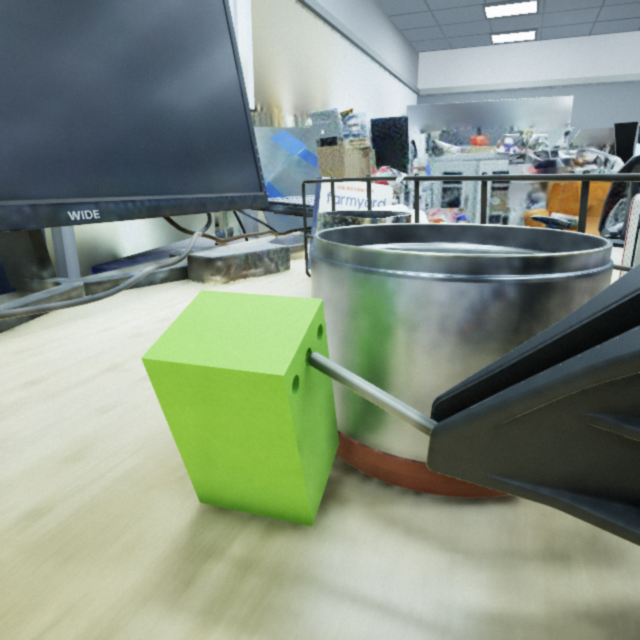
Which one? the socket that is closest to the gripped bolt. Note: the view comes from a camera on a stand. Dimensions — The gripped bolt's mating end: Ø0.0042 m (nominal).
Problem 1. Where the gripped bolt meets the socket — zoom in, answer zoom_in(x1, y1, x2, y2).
zoom_in(280, 290, 420, 430)
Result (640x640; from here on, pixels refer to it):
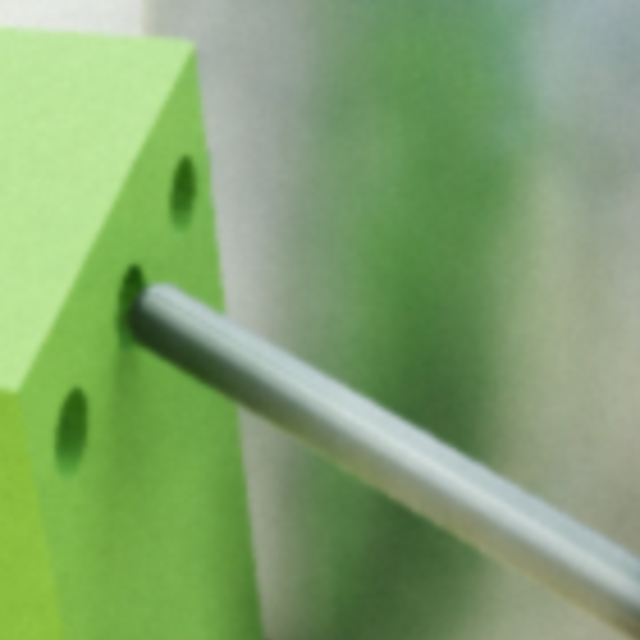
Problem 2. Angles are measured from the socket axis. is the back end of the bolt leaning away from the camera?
no
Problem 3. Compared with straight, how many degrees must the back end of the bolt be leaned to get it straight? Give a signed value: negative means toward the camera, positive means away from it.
+5°
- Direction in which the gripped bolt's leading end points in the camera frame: [-0.82, -0.45, 0.37]
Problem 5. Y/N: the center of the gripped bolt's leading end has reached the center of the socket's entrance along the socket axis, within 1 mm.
Yes
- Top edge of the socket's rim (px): (135, 262)
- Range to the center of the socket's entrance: 13.7 cm
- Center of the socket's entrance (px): (130, 307)
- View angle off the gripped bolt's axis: 70°
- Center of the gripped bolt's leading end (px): (140, 306)
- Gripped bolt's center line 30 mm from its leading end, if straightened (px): (632, 360)
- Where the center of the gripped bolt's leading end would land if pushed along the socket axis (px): (129, 305)
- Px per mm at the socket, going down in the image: 16.2
